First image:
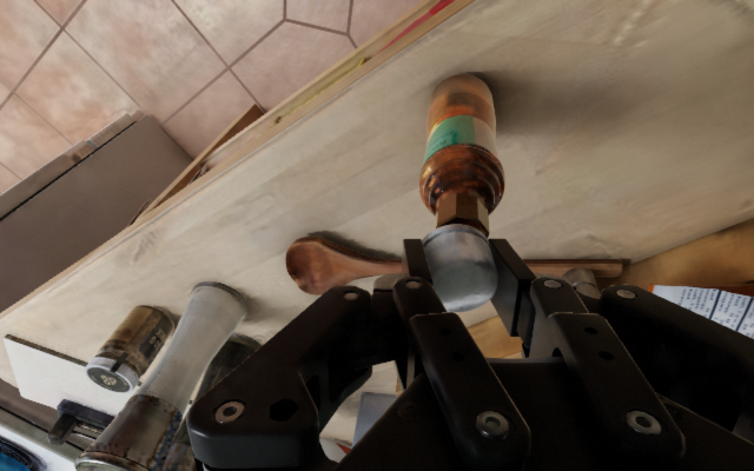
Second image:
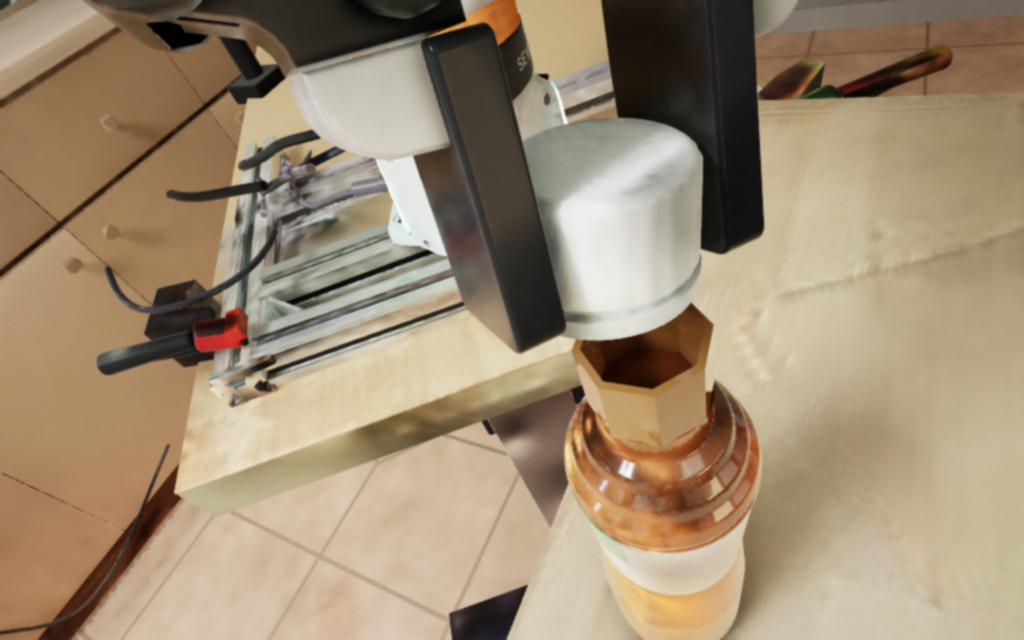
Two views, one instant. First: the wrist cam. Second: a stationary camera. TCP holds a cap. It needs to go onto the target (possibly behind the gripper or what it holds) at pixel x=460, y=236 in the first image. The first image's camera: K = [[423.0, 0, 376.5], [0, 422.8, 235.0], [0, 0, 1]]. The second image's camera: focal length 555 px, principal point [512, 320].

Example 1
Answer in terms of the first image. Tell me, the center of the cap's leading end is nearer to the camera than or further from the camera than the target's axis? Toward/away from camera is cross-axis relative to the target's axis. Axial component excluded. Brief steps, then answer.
The first image: leading end at [452, 253], target at [460, 236]
The second image: leading end at [600, 276], target at [641, 338]
Let g be the gap along the axis, d the offset away from the first image's camera, and s the offset to the right in the first image
s ≈ -3.2 mm
In the first image it looks 6.8 mm out along the axis: 0.63 g + 0.78 d + 0.01 s = 6.8
In the second image it looks 10.4 mm out along the axis: 0.63 g - 0.62 d + 0.47 s = 10.4
Solving: g = 15.3 mm, d = -3.6 mm
=> Nearer

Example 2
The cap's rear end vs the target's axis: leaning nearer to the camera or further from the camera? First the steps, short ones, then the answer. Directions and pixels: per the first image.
Leading end at [452, 253]
20 mm back along its center line: [461, 287]
If it were straight, that would be at [451, 289]
The difference has a component of 1.5 px nearer to the camera
At about 1.92 px/mm, that's 1.5 / 1.92 = 0.8 mm
Its rear end leans asin(0.8 / 20) = 2° that way, so its leading end points further from the camera
=> Nearer

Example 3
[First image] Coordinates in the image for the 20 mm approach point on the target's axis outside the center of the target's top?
[460, 268]

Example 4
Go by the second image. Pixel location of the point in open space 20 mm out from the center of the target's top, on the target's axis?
[627, 253]

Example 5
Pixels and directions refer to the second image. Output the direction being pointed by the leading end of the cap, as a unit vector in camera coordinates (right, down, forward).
[0.15, 0.75, 0.64]

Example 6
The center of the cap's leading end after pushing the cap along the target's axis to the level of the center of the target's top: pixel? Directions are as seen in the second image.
[613, 338]

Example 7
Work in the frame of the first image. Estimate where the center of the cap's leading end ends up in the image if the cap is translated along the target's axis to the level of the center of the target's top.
[453, 230]

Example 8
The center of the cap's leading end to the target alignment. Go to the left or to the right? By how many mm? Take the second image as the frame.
Right, 4.6 mm

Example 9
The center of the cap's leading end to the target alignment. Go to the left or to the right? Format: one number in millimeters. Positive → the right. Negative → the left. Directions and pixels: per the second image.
4.6
